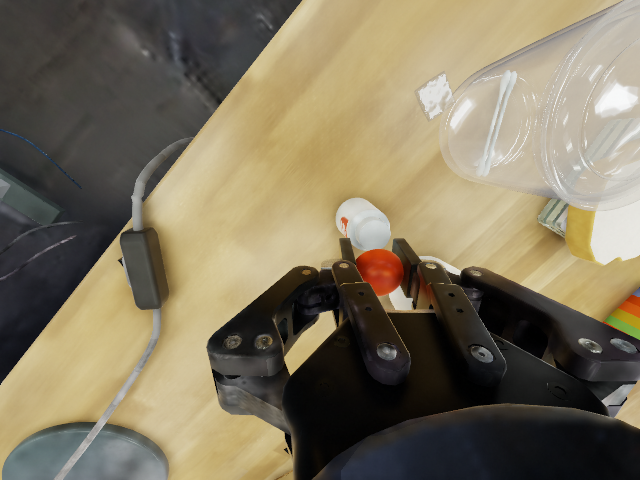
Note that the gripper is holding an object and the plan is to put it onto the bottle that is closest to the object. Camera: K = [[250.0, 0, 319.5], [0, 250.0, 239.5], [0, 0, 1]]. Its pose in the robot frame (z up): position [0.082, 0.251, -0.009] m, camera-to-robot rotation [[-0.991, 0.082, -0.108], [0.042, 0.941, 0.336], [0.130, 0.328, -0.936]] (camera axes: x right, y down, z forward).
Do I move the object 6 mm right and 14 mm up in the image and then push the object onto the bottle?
Not yet. Tilt the object's back end 8° right and 8° up in the image, pivoting on its leading end. Then make that move, and guide it straight on.
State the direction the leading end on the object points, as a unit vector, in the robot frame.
[-0.15, -0.14, -0.98]
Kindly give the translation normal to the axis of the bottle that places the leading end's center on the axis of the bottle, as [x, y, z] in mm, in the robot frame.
[-6.5, -13.3, 0.0]
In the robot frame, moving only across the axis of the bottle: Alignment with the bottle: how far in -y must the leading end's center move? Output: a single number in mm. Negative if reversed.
13
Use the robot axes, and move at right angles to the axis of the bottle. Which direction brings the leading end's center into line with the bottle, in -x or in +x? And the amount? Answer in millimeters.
-x, 7 mm
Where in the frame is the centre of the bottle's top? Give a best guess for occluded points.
x=375, y=236
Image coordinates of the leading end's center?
x=376, y=269
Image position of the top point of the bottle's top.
x=376, y=219
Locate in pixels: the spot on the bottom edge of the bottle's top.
x=373, y=251
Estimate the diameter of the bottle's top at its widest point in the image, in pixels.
34 px
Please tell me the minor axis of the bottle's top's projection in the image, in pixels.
30 px
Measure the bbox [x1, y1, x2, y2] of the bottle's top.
[359, 220, 390, 251]
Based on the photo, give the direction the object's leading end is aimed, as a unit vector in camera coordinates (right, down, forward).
[0.02, -0.47, 0.89]
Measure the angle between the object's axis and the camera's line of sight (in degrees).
36°
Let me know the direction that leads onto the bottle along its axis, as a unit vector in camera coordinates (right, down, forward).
[-0.13, -0.33, 0.94]
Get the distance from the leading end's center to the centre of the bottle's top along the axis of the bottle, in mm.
22 mm
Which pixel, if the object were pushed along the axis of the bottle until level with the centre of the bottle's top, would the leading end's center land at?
x=365, y=255
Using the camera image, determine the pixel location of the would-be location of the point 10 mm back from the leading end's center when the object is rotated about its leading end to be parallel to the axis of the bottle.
x=382, y=277
